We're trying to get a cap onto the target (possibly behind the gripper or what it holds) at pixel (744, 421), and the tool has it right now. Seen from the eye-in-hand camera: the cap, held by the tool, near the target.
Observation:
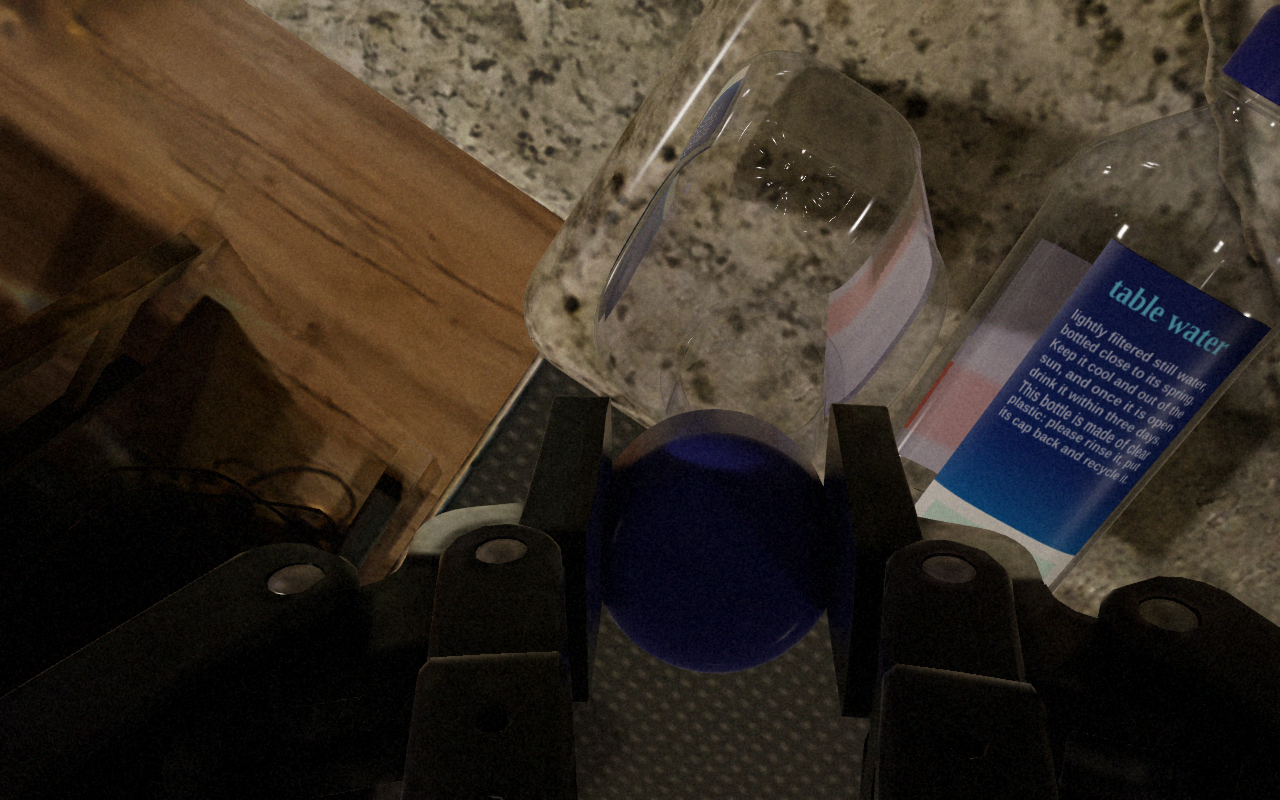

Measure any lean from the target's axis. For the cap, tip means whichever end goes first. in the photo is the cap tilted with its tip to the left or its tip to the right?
left
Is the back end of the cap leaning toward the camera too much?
Yes
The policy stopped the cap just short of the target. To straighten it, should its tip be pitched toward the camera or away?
Its tip should be pitched toward the camera.
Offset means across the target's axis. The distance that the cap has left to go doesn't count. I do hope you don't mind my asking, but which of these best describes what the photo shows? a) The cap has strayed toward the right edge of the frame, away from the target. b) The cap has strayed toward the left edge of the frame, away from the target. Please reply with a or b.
b
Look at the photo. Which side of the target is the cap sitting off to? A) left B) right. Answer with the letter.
A
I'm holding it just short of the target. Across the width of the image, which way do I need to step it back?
To the right.
